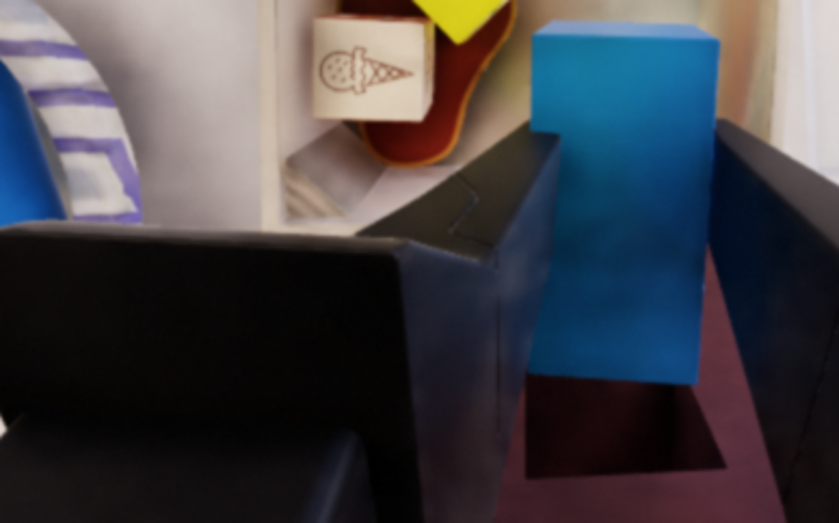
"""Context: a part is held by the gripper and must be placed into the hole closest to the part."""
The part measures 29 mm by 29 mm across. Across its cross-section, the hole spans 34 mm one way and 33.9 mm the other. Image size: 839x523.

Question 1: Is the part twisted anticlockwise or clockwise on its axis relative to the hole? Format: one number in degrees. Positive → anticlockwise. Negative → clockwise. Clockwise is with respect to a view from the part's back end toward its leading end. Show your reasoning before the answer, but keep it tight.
Across its leading end, its midline runs from (537, 325) to (687, 334)
Matched to the hole, that would run from (537, 332) to (684, 327)
So it's rolled about 9° clockwise
So: -9

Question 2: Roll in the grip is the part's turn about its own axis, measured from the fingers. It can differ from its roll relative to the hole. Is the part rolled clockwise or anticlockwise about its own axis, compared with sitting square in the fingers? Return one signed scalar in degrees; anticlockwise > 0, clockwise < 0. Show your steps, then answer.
Across its leading end, its midline runs from (537, 325) to (687, 334)
Square in the fingers, that would run from (537, 327) to (686, 332)
So it's rolled about 3° clockwise
So: -3

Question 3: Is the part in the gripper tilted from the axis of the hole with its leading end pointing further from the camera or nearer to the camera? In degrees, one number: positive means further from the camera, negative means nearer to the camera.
4

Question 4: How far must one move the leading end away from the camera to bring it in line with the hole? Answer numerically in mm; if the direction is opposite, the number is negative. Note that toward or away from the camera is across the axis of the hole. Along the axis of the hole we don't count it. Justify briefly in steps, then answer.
Leading end at (611, 330), hole at (612, 406)
Gap along the axis ≈ 14.5 mm
Pushed straight in, it lands at (610, 400)
Its miss has a component of 5.4 px further from the camera
Scale that way ≈ 3.35 px/mm
Offset = 5.4 / 3.35 = 1.6 mm
So: -1.6

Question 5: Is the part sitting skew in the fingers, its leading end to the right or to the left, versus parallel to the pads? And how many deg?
1° right
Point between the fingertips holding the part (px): (624, 140)
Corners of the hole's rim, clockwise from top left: (524, 358), (675, 353), (728, 469), (524, 479)
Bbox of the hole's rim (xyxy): [524, 353, 728, 479]
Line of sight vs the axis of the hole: 55°
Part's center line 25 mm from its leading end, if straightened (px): (614, 204)
